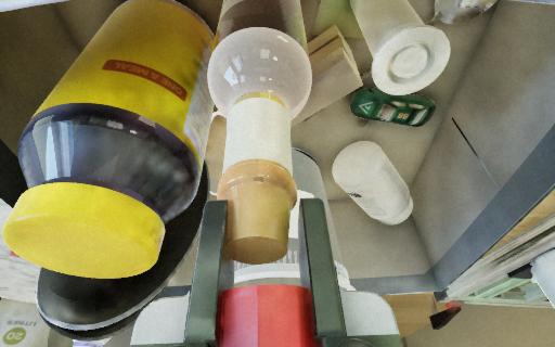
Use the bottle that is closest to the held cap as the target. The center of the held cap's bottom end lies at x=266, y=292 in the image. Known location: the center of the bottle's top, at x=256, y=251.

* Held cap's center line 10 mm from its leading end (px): x=266, y=335
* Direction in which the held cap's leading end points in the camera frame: [-0.03, -0.86, 0.51]
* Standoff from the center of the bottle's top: 0.012 m
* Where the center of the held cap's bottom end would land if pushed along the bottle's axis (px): x=266, y=252
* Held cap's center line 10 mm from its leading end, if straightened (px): x=266, y=334
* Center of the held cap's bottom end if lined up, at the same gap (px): x=255, y=292
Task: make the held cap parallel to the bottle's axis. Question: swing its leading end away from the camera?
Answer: Yes
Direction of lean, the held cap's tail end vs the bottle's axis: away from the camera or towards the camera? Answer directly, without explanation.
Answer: Away
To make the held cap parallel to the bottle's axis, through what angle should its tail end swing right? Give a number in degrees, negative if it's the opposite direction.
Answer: -1.0
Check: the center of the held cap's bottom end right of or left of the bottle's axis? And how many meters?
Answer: 0.003 m right
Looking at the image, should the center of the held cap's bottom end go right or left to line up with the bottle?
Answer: Left
